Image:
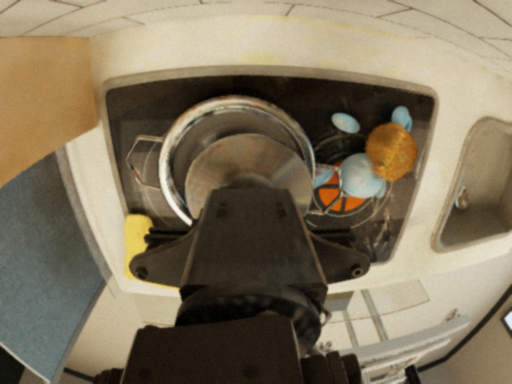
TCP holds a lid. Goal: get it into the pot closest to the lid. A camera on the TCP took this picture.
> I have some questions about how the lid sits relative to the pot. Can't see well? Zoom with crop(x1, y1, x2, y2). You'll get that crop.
crop(110, 50, 400, 340)
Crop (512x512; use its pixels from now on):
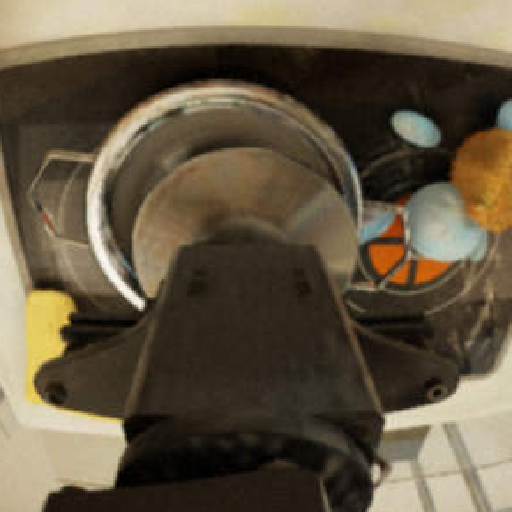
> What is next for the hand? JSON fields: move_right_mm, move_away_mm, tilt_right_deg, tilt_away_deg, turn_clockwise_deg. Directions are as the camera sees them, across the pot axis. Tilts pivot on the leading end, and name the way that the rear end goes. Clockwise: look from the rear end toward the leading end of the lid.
{"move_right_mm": -9.0, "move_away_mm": -11.0, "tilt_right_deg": 0, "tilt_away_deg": -1, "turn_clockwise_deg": 0}
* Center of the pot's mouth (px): [220, 226]
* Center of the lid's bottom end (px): [244, 258]
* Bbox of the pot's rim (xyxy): [101, 102, 343, 323]
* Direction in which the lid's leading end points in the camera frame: [-0.03, -0.49, 0.87]
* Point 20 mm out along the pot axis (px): [218, 253]
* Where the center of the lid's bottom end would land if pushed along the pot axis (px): [244, 254]
